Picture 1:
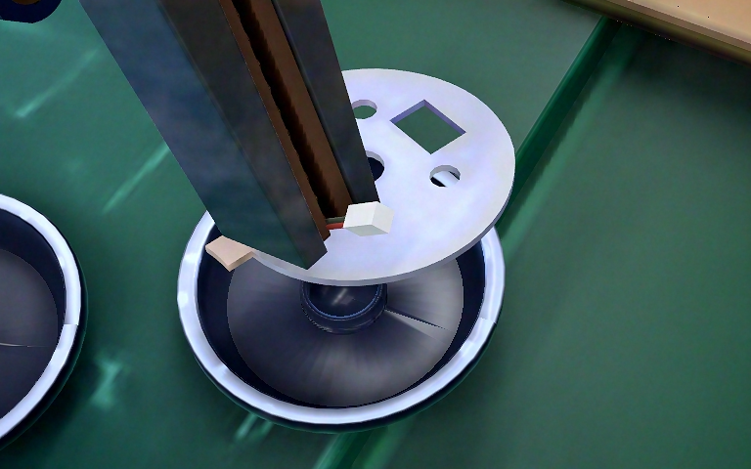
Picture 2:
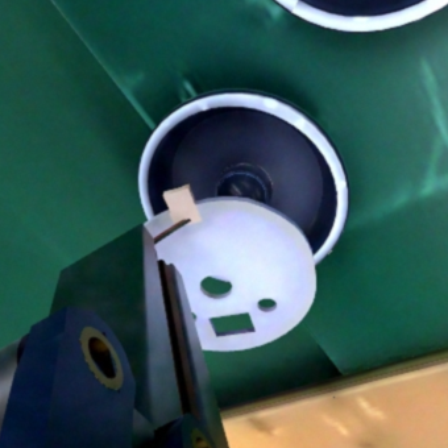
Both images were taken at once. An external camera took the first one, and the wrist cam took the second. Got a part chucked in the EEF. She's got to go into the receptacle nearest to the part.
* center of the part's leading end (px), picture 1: x=353, y=180
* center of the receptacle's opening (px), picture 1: x=339, y=272
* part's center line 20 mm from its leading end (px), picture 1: x=343, y=98
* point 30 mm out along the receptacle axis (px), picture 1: x=321, y=190
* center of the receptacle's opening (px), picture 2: x=239, y=202
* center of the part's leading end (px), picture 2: x=212, y=278
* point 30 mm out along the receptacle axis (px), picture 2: x=217, y=259
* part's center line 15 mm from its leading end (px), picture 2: x=207, y=319
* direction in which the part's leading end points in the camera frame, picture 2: [0.08, -0.70, 0.71]
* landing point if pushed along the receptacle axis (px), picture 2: x=235, y=218
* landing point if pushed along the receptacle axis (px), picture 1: x=368, y=265

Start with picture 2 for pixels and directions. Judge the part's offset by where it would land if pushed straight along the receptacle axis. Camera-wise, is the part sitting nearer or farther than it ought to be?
farther

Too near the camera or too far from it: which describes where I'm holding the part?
Too far from it.

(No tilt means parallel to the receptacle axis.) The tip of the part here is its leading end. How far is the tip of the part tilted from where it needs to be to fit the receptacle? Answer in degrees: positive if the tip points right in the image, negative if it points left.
-9.0°

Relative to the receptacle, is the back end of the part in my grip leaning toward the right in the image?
Yes

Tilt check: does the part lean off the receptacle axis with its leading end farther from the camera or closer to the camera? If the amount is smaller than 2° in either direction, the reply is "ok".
ok
